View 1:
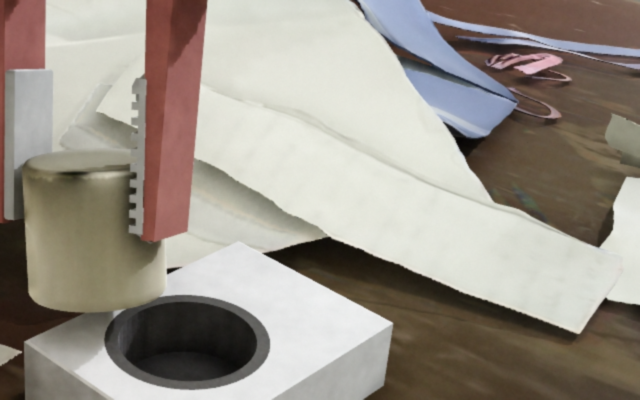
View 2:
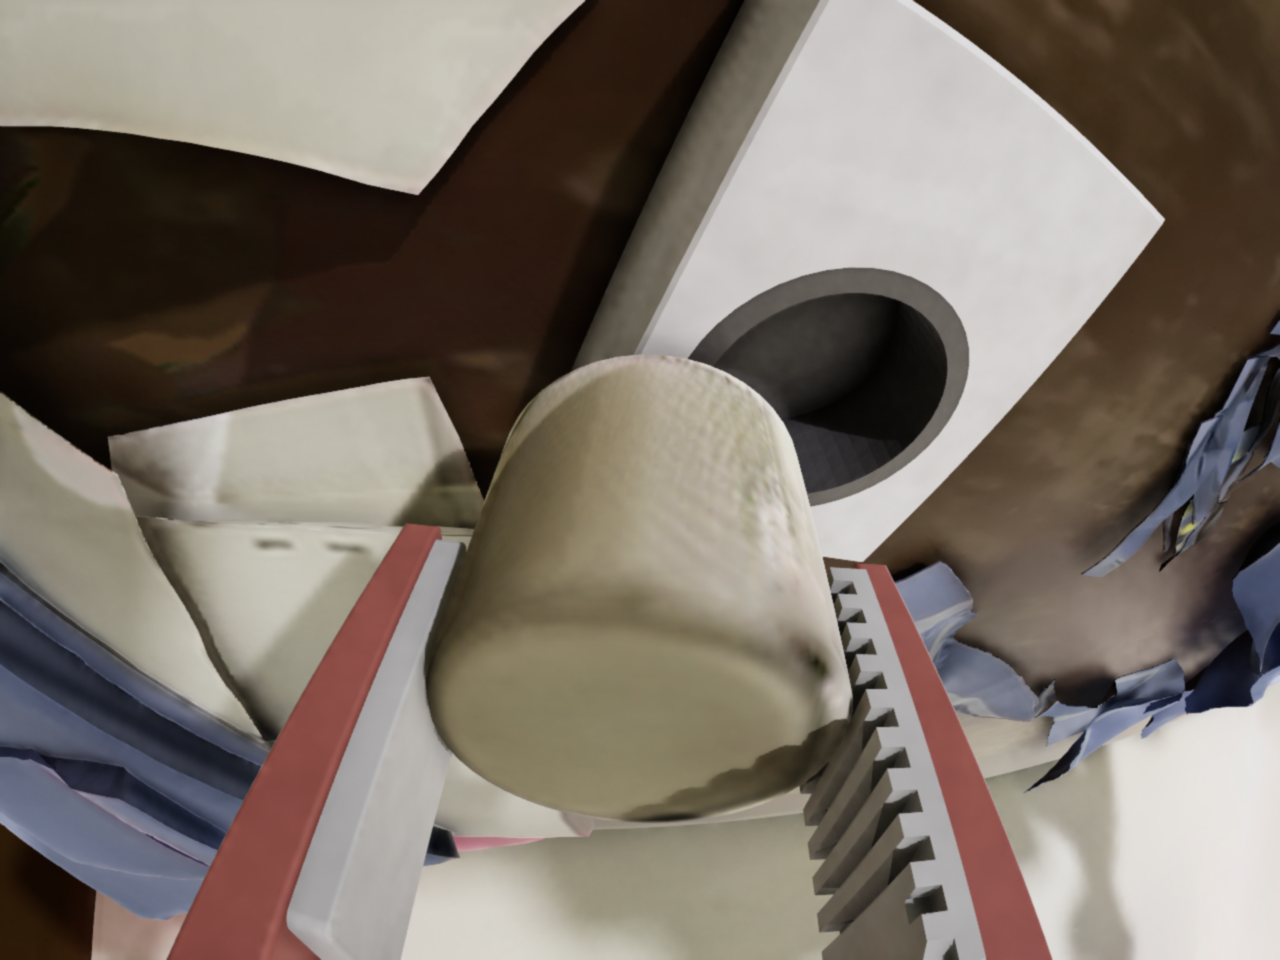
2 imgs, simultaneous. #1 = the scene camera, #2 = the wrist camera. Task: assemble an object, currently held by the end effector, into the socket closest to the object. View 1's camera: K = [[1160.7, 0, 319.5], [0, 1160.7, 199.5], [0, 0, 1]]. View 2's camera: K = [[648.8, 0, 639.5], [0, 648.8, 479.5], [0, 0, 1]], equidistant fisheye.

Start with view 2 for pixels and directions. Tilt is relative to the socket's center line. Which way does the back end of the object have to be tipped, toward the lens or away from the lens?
Away from the lens
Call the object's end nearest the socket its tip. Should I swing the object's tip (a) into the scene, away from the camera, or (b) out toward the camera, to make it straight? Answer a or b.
b
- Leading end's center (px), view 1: (98, 292)
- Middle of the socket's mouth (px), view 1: (188, 339)
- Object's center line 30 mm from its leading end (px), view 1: (94, 187)
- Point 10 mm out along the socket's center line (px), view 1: (189, 309)
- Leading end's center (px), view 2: (649, 483)
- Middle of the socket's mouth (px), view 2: (826, 407)
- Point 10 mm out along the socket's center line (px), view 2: (849, 457)
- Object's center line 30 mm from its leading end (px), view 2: (639, 676)
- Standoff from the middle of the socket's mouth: 9 mm
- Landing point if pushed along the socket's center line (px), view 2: (641, 432)
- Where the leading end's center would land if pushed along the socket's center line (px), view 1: (98, 320)
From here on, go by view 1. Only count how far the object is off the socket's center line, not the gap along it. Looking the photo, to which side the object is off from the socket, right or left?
Left
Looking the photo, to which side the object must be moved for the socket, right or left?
Right
